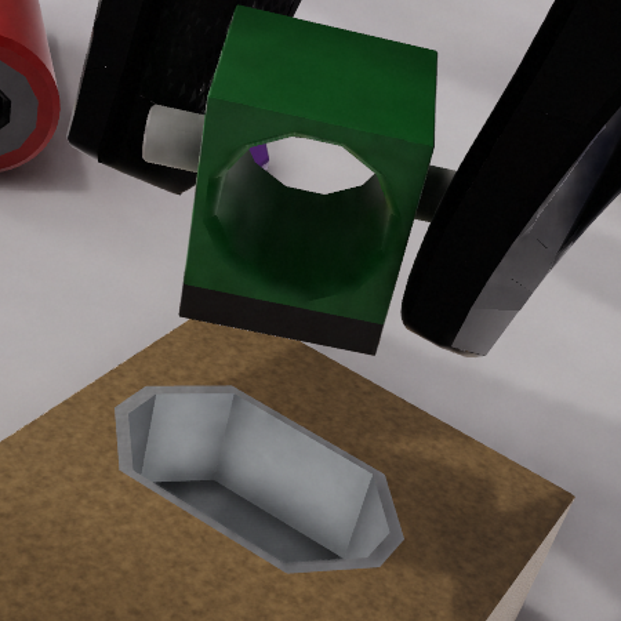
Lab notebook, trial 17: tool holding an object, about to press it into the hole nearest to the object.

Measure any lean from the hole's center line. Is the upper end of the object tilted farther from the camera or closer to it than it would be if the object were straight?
closer
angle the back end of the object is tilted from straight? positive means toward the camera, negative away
+5°
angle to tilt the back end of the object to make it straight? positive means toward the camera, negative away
-5°
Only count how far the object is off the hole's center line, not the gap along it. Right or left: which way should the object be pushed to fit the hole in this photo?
It should be pushed to the right.
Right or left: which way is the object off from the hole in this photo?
It's off to the left.
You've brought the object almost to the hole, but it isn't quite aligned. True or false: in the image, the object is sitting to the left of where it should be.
True
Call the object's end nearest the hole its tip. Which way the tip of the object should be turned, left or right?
It should be turned to the left.
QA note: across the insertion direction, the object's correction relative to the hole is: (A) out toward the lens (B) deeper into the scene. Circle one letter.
A
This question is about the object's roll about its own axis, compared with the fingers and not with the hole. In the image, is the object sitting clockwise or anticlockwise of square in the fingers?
anticlockwise
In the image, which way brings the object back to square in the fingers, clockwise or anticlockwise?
clockwise
